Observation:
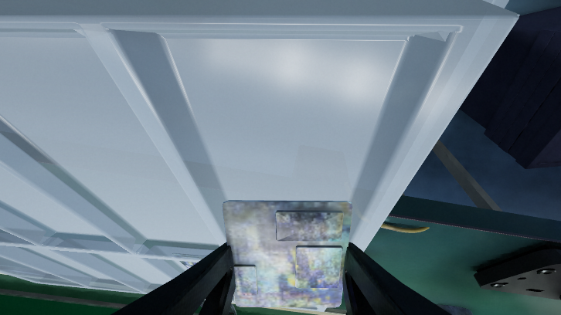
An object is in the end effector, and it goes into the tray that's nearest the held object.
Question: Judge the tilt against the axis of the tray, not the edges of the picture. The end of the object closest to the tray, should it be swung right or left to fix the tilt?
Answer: It should be swung right.
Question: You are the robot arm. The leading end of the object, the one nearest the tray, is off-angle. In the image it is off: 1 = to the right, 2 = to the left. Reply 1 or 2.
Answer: 2
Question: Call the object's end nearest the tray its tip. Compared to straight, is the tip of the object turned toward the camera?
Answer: No
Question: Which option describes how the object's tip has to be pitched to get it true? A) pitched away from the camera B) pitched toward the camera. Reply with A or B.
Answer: B
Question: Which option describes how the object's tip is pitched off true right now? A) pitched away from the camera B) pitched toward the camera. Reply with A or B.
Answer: A
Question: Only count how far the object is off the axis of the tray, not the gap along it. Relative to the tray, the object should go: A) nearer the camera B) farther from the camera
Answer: A
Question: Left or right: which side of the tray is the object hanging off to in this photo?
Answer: right
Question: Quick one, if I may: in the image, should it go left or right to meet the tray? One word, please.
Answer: left
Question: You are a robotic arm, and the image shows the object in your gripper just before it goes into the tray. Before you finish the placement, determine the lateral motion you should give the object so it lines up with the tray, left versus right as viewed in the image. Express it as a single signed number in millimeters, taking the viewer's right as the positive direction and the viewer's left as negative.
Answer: -4.8 mm
